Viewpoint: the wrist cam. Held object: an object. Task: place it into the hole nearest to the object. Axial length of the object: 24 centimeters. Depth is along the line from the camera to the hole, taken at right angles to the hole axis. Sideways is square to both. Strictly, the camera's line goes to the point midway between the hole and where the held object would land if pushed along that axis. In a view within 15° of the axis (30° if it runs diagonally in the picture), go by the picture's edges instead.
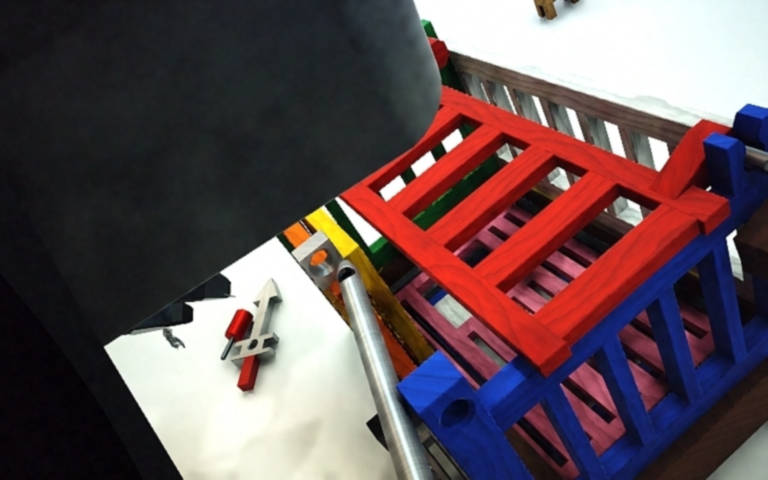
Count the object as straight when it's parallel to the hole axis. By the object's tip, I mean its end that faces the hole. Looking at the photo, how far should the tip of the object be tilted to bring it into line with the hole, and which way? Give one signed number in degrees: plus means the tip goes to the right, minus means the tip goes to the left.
-14°
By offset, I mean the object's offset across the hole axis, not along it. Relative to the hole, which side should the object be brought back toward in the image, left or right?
Left
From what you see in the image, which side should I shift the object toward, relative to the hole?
The left
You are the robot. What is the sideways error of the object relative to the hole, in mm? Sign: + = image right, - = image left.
+5.1 mm
